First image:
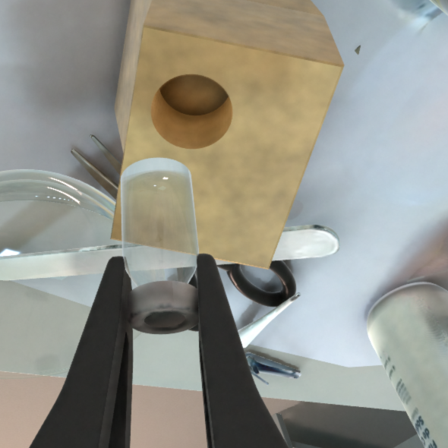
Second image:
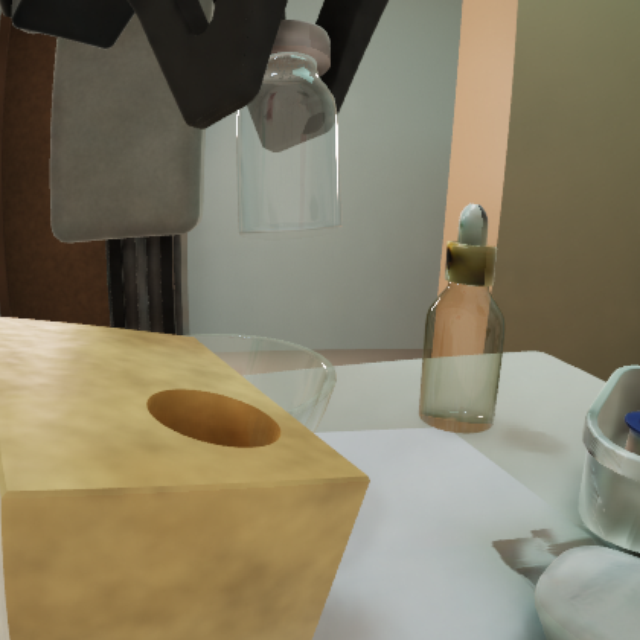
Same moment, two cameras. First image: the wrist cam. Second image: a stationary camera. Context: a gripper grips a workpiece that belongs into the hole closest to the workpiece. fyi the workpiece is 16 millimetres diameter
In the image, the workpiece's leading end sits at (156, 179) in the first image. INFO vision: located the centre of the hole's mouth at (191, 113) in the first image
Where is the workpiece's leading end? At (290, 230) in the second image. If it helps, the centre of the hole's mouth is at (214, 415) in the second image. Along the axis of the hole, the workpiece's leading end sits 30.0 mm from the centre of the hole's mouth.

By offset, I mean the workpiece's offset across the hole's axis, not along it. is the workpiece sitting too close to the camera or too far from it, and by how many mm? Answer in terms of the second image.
too far from the camera, 6 mm
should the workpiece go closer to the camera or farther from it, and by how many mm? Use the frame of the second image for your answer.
closer to the camera, 6 mm
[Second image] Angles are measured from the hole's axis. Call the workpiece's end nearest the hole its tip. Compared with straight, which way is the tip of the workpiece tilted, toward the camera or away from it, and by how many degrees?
Toward the camera, 11.4°
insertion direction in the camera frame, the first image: [0.09, -0.58, 0.81]
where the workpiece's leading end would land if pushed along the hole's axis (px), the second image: (237, 408)
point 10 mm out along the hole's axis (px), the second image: (230, 354)
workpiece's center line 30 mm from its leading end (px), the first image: (163, 301)
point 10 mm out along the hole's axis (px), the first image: (189, 130)
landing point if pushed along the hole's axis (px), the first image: (167, 119)
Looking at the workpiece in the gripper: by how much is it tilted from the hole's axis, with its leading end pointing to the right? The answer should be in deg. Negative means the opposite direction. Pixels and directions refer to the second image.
20.2
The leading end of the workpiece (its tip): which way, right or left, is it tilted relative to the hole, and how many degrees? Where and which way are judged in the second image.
Right, 20.2°
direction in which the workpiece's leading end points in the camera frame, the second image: [0.05, 0.98, 0.21]
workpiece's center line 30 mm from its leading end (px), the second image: (286, 61)
